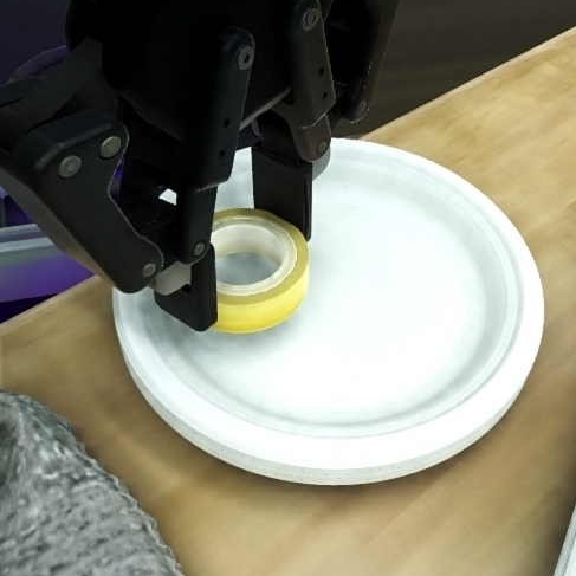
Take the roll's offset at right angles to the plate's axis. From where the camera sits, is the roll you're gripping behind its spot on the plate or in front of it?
In front
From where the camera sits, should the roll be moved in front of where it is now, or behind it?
behind
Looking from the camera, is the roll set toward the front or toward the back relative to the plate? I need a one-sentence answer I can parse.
It is set toward the front.
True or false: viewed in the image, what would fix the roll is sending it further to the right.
True
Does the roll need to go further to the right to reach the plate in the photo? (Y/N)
Y
